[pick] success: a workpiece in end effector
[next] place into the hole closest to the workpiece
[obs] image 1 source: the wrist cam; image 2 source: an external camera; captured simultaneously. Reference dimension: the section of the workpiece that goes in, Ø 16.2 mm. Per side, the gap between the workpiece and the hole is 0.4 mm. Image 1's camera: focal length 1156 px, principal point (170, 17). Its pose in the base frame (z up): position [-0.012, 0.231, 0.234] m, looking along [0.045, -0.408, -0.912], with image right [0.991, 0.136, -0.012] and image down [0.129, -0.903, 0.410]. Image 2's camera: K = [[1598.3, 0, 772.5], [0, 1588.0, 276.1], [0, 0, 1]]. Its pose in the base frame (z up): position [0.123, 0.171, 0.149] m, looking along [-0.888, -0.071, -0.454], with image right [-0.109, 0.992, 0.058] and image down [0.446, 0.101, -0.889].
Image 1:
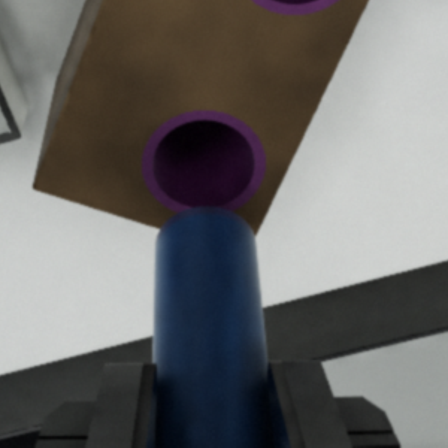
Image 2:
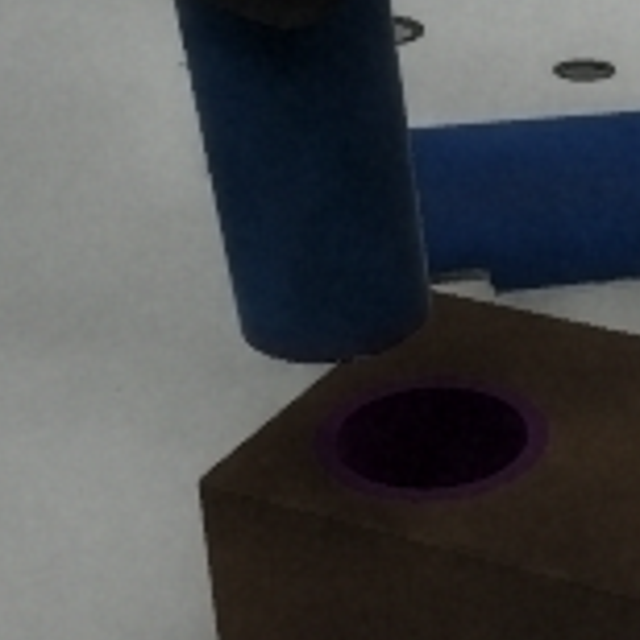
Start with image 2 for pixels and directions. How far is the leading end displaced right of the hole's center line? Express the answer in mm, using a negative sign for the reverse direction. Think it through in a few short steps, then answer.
Leading end at (338, 319), hole at (432, 435)
Gap along the axis ≈ 11.7 mm
Pushed straight in, it lands at (347, 434)
Its miss has a component of 85.3 px left
Scale that way ≈ 11.55 px/mm
Offset = 85.3 / 11.55 = 7.4 mm
=> -7.4
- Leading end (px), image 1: (205, 244)
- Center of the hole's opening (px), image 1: (203, 165)
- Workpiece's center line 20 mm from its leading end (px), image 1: (209, 335)
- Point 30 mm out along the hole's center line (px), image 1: (206, 276)
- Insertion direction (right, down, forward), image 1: [0.01, -0.41, 0.91]
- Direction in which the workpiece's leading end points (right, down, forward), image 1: [0.00, -0.47, 0.88]
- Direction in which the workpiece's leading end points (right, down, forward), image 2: [0.01, 0.88, 0.47]
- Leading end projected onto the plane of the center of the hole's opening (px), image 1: (204, 203)
